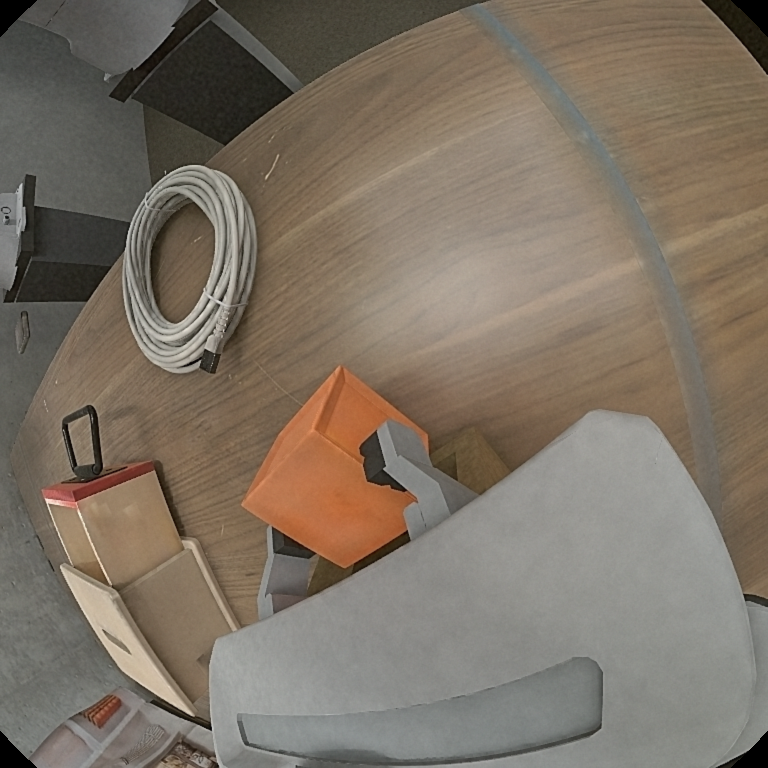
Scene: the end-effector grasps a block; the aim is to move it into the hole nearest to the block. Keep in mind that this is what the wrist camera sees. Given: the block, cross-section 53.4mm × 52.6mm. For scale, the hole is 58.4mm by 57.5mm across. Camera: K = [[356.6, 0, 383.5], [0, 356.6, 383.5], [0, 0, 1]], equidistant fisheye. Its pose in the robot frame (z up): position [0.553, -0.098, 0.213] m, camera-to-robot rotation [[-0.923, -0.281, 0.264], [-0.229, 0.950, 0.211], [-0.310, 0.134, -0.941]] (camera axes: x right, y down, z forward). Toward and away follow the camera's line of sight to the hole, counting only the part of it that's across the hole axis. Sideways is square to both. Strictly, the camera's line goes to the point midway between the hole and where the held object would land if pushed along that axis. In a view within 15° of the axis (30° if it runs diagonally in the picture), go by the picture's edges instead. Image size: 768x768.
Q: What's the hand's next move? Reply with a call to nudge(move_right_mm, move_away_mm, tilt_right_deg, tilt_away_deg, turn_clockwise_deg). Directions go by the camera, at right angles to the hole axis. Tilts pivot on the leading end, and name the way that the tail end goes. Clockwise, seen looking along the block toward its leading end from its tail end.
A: nudge(0.2, -2.4, 9, 1, -1)

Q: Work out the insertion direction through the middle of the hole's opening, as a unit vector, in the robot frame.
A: [-0.76, 0.59, -0.29]

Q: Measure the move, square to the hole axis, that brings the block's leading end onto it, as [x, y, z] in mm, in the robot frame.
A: [-1.4, -0.9, 1.9]
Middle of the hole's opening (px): (405, 516)
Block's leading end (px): (388, 501)
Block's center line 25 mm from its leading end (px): (345, 471)
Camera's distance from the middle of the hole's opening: 16.7 cm
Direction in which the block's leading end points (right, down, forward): [0.75, 0.62, 0.24]
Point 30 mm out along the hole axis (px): (361, 474)
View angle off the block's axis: 64°
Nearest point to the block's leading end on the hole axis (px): (390, 502)
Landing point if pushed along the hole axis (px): (403, 515)
